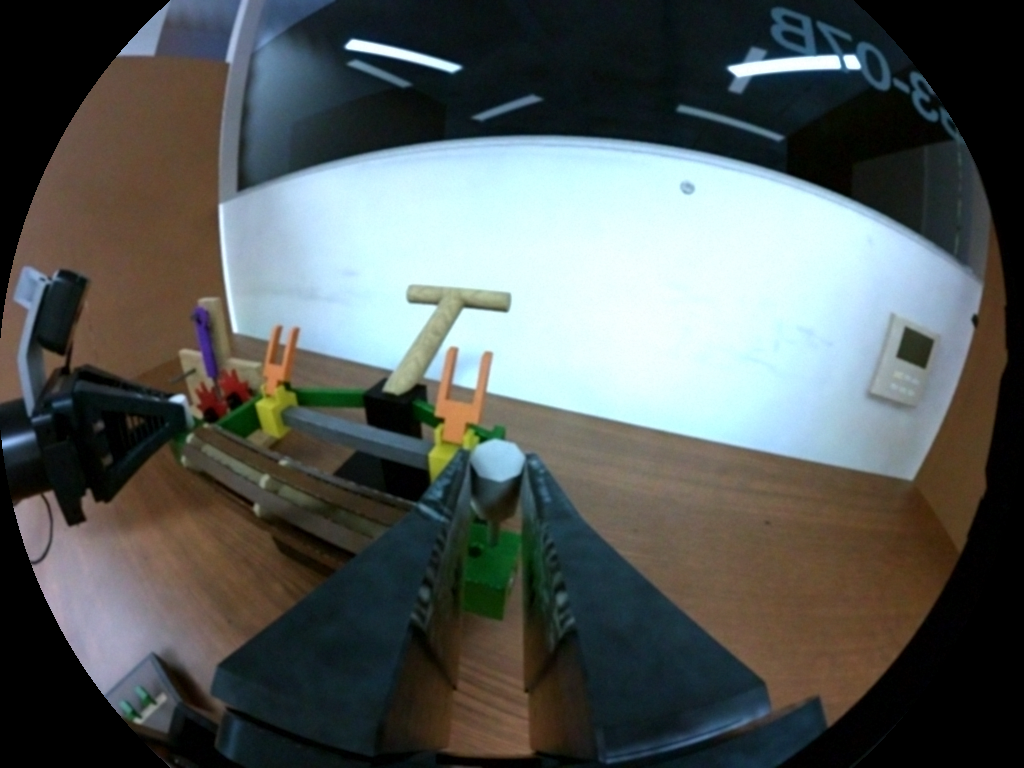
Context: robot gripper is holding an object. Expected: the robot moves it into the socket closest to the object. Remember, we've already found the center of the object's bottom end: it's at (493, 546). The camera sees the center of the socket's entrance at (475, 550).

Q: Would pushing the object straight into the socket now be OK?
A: No. Tilt the object's top 12.4 degrees away from the camera, pivoting on its lower end. Shift the object 6.9 mm left. Then guide it straight in.
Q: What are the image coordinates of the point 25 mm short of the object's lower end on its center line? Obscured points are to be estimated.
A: (494, 514)
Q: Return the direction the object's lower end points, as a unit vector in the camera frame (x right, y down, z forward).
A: [-0.06, 0.79, 0.62]
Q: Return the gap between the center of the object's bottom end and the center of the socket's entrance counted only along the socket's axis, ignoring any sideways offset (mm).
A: 2.6
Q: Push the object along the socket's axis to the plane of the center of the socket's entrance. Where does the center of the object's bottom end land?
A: (492, 550)
